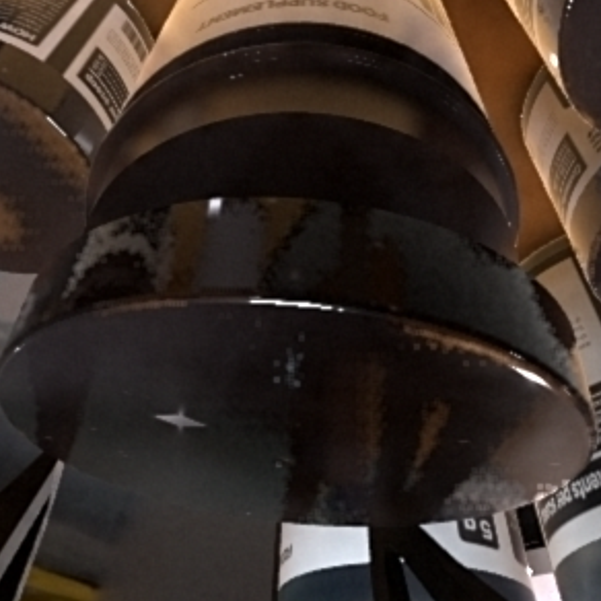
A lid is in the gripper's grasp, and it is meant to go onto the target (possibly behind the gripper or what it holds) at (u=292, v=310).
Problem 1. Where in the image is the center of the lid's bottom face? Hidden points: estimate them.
(289, 383)

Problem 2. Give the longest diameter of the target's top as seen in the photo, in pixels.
440

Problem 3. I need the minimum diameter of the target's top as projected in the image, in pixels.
305

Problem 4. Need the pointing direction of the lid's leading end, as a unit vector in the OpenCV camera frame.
[0.10, -0.83, 0.55]

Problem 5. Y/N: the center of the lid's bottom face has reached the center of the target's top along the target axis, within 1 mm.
no

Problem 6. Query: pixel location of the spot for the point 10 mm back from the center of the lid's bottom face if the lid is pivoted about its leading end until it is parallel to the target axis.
(287, 419)

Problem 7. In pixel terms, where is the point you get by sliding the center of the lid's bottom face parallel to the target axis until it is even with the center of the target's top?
(293, 311)

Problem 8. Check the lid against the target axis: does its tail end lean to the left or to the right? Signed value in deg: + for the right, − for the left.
-2.0

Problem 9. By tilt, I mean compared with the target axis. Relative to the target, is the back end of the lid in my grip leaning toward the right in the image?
No

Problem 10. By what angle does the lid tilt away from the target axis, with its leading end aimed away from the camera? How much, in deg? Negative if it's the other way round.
-7.7
